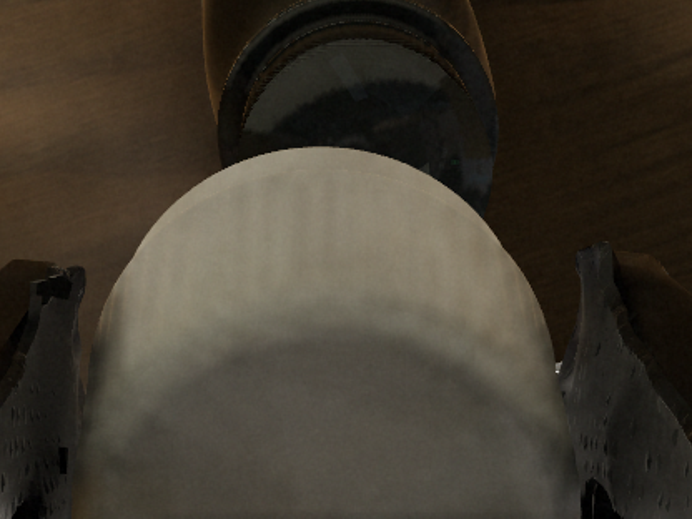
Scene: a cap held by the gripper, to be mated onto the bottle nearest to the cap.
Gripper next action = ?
Swing the cap's back end 8 degrees toward the camera, pivoting on its leading end. Shift the cap 4.7 mm right and 1.6 mm toward the camera. Then guide it straight on.
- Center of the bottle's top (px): (364, 172)
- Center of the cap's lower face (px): (320, 335)
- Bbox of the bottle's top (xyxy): [234, 46, 493, 297]
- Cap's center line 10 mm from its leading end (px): (323, 418)
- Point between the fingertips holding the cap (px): (321, 327)
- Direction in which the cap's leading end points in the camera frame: [0.00, -0.22, 0.98]
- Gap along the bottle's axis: 33.4 mm
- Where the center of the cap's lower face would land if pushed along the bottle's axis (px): (315, 193)
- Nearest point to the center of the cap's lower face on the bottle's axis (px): (384, 307)
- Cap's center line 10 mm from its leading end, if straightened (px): (322, 398)
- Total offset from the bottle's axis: 5.0 mm
